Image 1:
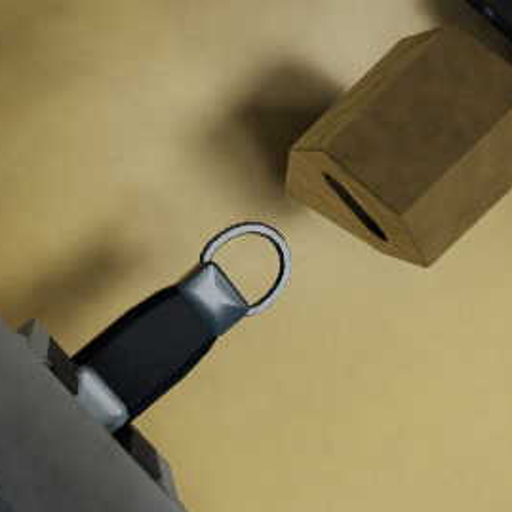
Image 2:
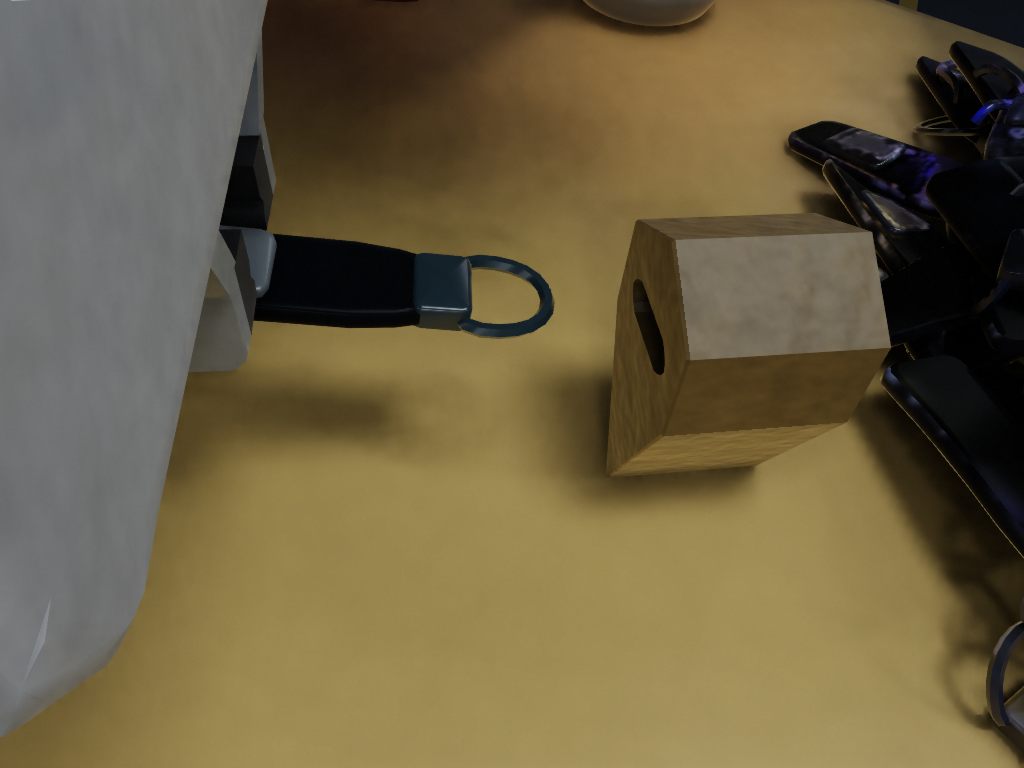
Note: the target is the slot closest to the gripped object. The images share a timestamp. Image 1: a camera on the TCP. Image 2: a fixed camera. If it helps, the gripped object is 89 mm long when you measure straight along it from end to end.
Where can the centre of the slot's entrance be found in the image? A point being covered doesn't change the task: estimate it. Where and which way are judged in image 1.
(354, 207)
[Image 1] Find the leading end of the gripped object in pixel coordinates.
(283, 237)
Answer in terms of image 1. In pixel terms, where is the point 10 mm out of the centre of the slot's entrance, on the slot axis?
(323, 238)
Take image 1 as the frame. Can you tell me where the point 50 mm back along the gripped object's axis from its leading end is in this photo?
(113, 380)
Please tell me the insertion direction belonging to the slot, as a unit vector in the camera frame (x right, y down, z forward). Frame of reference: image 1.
[0.71, -0.70, -0.06]
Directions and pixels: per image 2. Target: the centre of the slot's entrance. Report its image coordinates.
(648, 325)
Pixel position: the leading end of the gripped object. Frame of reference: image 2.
(554, 301)
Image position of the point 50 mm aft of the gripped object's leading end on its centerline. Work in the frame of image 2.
(281, 277)
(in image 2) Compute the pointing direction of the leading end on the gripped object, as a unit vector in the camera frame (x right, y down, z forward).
[0.99, 0.07, 0.15]
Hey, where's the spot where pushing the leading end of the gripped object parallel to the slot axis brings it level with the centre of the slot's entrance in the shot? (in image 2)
(639, 296)
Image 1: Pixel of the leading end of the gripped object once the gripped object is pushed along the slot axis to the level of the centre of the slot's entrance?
(336, 185)
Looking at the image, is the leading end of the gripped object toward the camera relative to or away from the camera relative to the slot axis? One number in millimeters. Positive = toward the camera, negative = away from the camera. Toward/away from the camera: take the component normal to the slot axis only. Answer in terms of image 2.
-4.4
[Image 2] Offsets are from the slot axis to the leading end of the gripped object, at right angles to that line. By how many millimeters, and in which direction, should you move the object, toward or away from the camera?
4.4 mm toward the camera
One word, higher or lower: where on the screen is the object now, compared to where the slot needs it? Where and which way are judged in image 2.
higher
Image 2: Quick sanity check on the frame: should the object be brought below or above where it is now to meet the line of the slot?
Below
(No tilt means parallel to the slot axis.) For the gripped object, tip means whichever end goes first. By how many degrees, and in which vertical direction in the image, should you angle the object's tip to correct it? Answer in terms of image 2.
8° up
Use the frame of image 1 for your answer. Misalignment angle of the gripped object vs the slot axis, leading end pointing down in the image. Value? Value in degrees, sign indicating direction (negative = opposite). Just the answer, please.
+4
